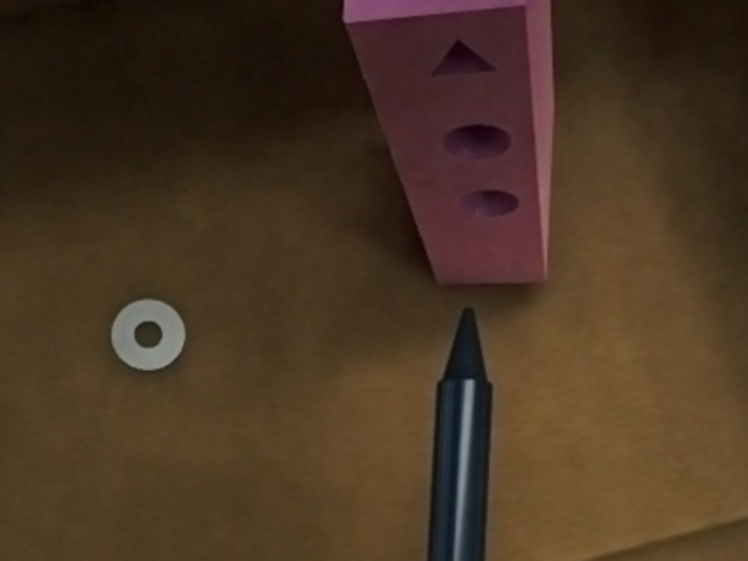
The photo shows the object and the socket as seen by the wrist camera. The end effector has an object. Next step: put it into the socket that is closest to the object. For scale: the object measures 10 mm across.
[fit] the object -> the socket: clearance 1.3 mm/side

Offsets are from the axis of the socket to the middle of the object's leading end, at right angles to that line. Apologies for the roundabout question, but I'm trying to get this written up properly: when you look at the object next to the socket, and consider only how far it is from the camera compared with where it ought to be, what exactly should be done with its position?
Move it closer to the camera
